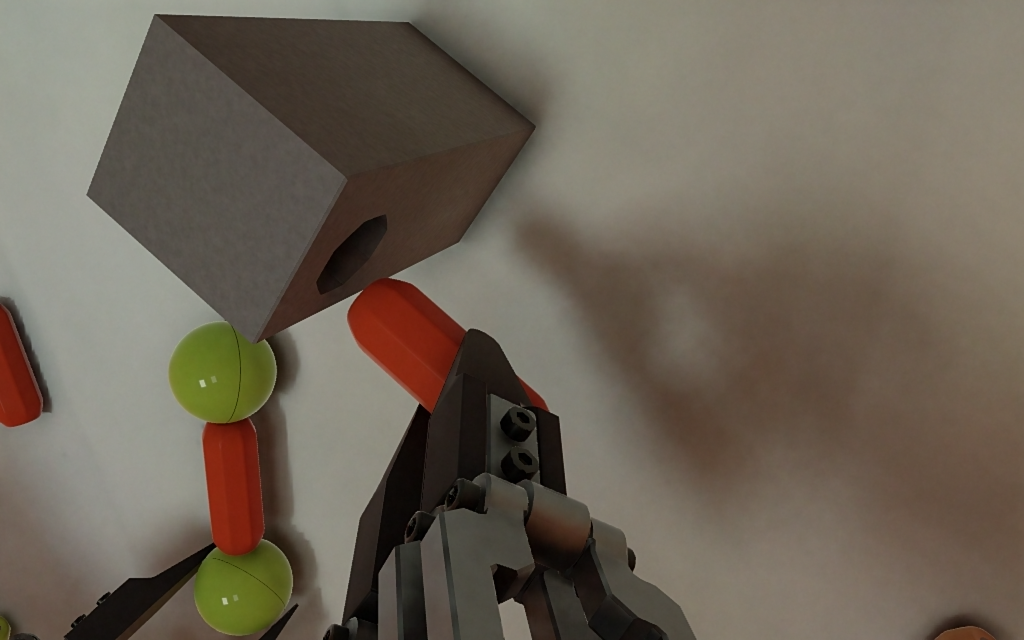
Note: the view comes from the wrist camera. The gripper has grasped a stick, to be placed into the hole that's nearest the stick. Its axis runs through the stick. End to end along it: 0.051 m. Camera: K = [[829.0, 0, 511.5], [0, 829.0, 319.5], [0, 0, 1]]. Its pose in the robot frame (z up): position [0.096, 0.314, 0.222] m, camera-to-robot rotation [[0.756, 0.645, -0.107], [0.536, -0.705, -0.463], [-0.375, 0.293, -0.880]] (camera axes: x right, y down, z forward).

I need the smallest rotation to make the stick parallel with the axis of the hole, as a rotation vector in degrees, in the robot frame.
[0, 4, -1]

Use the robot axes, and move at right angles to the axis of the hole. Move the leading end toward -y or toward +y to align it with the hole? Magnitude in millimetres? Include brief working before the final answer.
Move toward the bottom of the picture ≈ -5.3 mm, along [0.00, -0.84, 0.54]
Move further from the camera ≈ -7.4 mm, along [0.00, -0.54, -0.84]
y: -5.3 × -0.84 + -7.4 × -0.54 = 8.4 mm
=> +y, 8.4 mm

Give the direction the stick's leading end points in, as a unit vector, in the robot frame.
[-1.00, -0.03, -0.06]

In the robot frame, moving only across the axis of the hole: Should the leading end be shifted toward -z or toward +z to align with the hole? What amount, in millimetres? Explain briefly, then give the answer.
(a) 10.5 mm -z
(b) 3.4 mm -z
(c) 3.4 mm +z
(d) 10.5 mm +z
Move toward the bottom of the picture ≈ -5.3 mm, along [0.00, -0.84, 0.54]
Move further from the camera ≈ -7.4 mm, along [0.00, -0.54, -0.84]
z: -5.3 × 0.54 + -7.4 × -0.84 = 3.4 mm
=> c

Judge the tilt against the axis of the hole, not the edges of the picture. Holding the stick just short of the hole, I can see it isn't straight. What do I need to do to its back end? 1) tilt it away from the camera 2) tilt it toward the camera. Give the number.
1

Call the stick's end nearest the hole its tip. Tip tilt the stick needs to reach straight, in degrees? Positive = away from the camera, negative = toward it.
-4°

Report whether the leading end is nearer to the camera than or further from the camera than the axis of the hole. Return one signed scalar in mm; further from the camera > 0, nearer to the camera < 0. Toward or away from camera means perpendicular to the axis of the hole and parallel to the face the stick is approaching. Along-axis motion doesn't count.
7.4

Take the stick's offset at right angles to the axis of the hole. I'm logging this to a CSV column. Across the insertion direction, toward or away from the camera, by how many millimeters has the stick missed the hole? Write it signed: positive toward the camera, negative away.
-7.4

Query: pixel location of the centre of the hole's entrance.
[353, 254]

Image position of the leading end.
[366, 298]

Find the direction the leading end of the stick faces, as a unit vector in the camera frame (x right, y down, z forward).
[-0.75, -0.64, 0.17]

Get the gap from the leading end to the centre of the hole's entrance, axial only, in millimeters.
6.6 mm

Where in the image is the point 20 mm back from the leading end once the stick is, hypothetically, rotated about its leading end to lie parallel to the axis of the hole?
[433, 356]

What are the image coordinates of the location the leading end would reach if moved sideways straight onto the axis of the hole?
[375, 274]

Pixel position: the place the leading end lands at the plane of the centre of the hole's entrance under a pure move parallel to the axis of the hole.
[344, 279]
